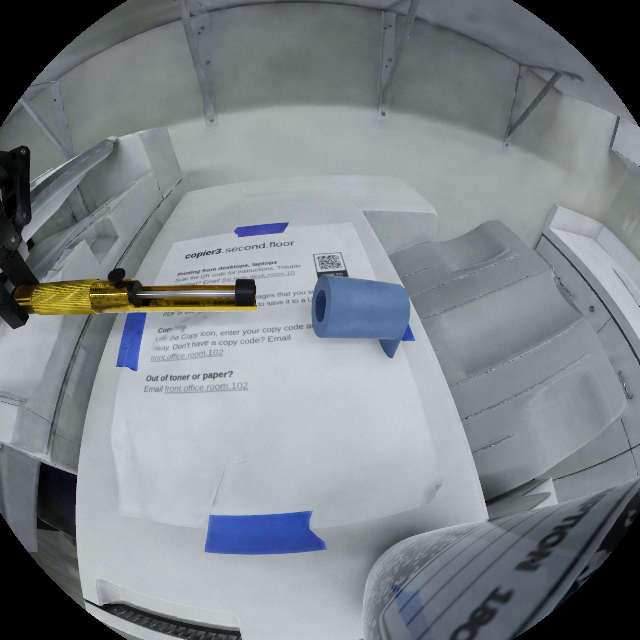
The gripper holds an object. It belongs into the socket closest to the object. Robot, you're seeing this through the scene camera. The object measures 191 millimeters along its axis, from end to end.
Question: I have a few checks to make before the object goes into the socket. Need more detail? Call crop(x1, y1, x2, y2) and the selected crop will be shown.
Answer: crop(140, 210, 380, 450)
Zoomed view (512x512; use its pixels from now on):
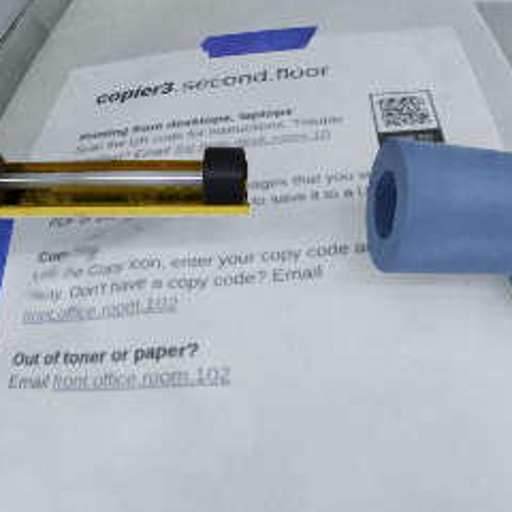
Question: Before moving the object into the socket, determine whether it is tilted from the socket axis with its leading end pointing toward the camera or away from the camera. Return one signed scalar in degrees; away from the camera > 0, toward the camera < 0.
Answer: -1
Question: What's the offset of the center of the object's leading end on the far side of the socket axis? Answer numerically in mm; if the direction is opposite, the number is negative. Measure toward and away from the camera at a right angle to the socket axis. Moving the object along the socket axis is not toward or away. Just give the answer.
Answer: 0.9
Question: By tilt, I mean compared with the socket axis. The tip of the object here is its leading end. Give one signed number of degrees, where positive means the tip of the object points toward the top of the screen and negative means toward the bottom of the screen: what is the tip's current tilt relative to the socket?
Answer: 3
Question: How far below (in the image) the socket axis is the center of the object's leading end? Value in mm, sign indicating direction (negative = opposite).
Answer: -3.5
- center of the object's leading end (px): [249, 182]
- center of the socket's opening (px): [384, 204]
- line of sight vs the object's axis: 87°
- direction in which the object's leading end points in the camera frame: [0.96, 0.00, 0.29]
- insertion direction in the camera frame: [0.95, 0.05, 0.31]
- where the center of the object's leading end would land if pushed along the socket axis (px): [384, 191]
